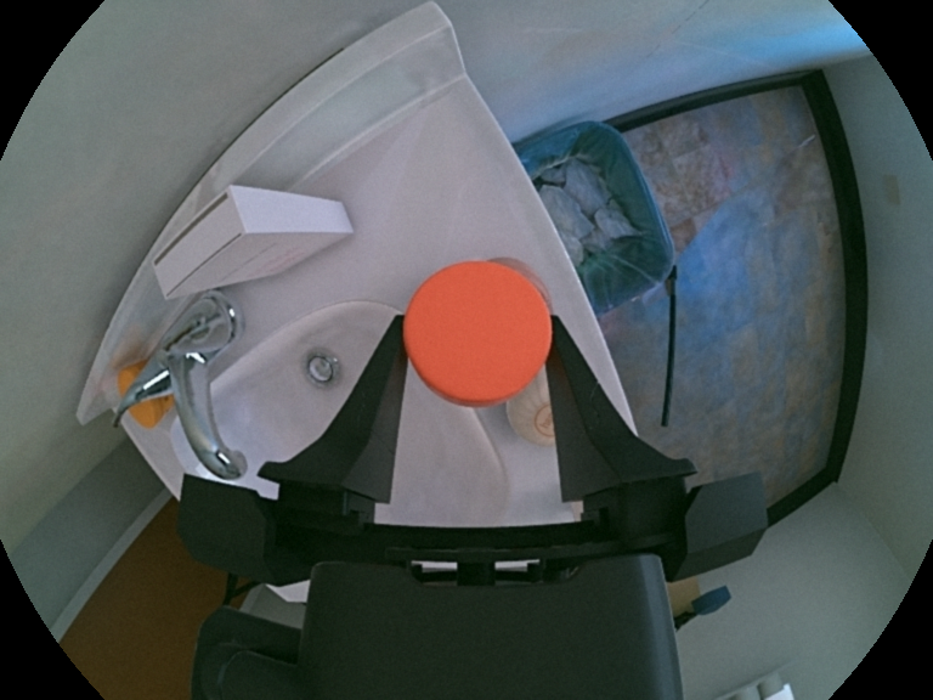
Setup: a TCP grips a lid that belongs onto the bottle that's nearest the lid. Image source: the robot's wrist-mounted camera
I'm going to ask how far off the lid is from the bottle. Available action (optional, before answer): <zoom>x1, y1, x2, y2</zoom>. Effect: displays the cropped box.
<zoom>370, 210, 600, 440</zoom>
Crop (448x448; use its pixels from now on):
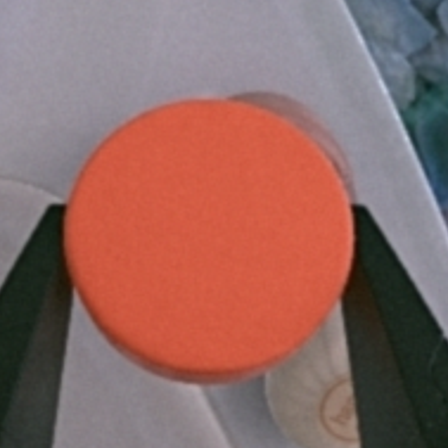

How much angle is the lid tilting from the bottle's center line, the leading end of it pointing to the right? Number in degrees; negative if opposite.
-3.1

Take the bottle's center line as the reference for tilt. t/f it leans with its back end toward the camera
true

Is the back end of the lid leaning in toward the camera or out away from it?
toward

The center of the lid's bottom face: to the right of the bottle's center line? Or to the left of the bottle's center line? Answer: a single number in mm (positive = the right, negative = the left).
-12.4

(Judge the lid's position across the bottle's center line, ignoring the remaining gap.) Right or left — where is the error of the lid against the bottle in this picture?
Left

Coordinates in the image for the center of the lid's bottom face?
(207, 252)

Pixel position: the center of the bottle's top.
(262, 220)

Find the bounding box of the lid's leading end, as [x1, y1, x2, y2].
[75, 134, 336, 384]

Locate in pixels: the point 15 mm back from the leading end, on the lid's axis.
(209, 229)

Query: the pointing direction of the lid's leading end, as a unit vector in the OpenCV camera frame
[0.00, 0.27, 0.96]

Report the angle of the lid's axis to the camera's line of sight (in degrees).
17.1°

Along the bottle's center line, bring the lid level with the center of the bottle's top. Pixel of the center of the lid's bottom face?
(213, 213)

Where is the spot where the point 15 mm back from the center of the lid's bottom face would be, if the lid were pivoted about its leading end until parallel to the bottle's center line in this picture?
(202, 280)
